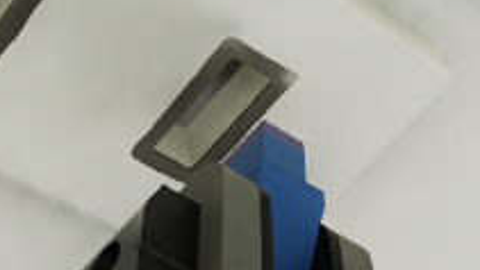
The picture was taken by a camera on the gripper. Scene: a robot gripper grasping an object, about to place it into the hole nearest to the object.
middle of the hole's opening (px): (211, 116)
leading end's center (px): (241, 174)
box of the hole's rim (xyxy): [155, 60, 267, 169]
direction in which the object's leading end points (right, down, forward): [-0.01, -0.62, 0.78]
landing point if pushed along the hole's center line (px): (227, 111)
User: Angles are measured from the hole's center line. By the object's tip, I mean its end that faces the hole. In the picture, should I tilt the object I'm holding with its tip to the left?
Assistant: Yes
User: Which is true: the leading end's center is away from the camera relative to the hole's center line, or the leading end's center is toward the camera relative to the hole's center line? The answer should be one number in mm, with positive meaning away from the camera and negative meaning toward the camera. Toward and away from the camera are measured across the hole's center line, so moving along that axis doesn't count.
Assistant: -0.4
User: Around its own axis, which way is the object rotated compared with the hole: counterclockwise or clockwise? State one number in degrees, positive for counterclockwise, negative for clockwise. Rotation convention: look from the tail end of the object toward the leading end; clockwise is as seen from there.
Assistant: +2.2
